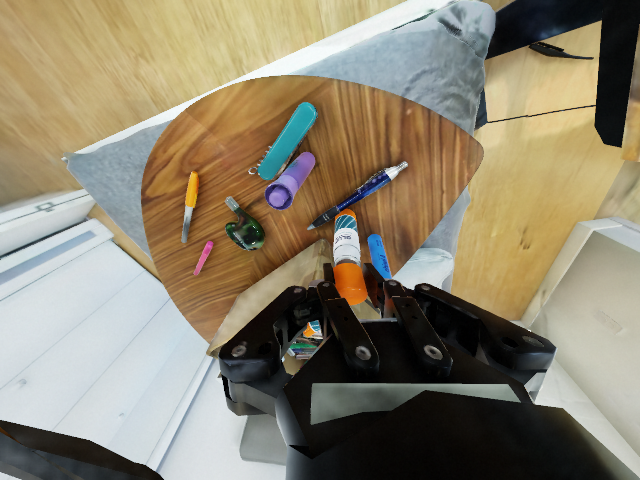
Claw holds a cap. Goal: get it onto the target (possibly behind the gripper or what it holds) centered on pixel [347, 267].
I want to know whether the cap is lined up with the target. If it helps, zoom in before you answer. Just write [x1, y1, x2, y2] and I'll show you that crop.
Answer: [300, 210, 400, 310]
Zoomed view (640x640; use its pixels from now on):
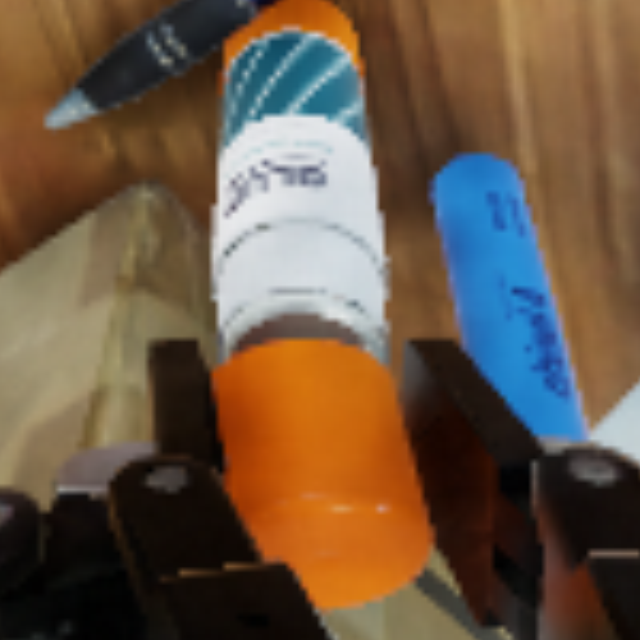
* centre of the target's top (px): (303, 368)
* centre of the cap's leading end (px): (294, 399)
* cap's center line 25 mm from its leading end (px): (320, 561)
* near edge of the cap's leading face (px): (295, 336)
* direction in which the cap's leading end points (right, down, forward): [-0.03, -0.68, 0.73]
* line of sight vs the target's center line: 42 degrees
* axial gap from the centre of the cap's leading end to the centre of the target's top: 4 mm
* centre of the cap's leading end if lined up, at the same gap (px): (304, 389)
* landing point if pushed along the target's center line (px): (294, 378)
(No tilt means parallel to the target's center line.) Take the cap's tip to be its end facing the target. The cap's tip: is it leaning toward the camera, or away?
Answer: toward
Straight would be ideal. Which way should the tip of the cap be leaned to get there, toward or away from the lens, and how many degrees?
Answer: Away from the lens, 10°
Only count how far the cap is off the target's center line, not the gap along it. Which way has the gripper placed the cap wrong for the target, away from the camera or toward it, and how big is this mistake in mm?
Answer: Away from the camera, 2 mm.
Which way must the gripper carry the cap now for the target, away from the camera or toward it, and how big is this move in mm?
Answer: Toward the camera, 2 mm.
